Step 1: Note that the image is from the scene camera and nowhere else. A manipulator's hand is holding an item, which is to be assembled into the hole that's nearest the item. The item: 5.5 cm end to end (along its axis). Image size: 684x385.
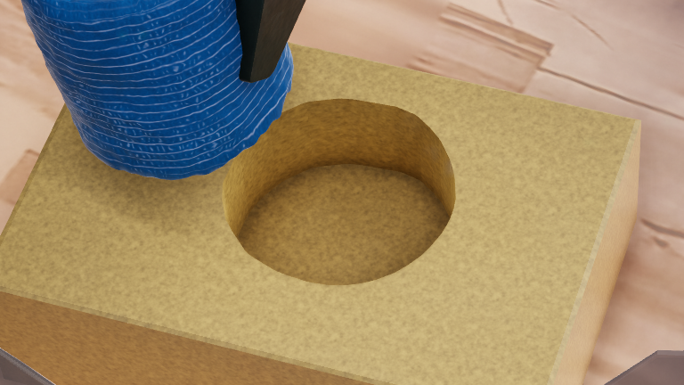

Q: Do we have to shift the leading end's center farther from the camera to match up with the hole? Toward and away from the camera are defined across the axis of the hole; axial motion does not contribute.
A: no
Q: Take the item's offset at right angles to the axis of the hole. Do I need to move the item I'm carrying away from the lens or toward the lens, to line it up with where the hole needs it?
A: I need to move it toward the lens.
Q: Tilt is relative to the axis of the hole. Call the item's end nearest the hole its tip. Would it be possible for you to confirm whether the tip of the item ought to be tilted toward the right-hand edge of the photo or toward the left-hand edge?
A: It ought to be tilted toward the left-hand edge.
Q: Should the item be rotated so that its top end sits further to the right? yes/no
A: yes
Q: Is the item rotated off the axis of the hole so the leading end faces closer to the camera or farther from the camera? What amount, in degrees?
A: closer, 6.7°
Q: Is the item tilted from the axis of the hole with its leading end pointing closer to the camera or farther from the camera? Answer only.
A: closer
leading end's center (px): (187, 101)
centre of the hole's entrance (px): (339, 188)
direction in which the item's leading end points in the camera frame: [0.21, 0.65, 0.73]
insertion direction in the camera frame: [0.06, 0.59, 0.81]
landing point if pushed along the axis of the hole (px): (195, 147)
